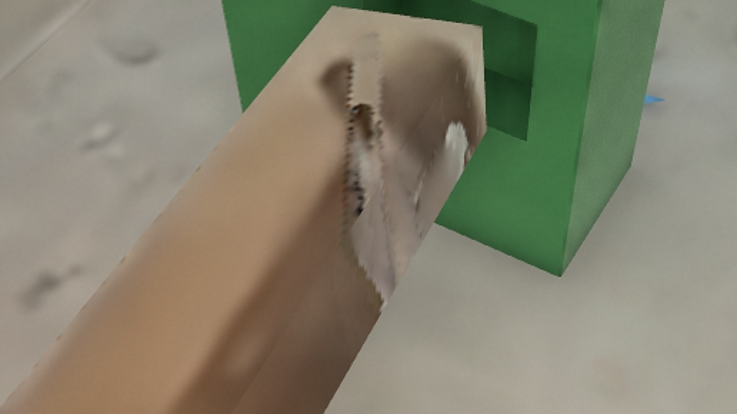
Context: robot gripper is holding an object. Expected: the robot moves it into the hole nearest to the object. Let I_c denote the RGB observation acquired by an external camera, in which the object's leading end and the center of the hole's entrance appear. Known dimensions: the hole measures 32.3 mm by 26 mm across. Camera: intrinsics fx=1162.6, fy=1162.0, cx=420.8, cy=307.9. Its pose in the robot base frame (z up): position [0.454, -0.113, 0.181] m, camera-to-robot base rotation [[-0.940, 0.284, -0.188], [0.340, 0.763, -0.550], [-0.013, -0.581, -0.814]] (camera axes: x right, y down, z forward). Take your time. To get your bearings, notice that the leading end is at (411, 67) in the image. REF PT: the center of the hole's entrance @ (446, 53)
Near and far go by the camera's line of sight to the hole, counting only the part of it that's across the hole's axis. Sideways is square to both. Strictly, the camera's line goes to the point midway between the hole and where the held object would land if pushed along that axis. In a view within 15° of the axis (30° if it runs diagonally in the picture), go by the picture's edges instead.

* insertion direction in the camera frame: [0.50, -0.71, 0.50]
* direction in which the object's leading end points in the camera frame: [0.39, -0.67, 0.63]
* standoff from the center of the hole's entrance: 5.5 mm
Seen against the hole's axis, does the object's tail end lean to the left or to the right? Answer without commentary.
right
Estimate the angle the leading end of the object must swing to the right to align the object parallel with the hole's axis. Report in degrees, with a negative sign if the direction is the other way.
+2
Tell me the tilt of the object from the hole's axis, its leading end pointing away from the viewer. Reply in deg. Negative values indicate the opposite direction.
+10
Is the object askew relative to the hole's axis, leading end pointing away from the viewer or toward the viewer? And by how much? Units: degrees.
away, 10°
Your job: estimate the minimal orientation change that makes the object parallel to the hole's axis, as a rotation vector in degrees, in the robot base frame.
[-5, 6, -7]
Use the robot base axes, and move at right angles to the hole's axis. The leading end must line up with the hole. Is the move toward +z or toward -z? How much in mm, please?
+z, 0.3 mm
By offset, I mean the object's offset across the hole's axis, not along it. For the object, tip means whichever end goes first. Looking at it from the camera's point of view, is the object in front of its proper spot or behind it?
behind
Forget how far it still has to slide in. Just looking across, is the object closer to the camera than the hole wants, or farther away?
farther away
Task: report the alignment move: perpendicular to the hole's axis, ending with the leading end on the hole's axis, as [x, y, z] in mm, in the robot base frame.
[-2.3, 2.7, 0.3]
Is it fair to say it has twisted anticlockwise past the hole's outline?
Yes
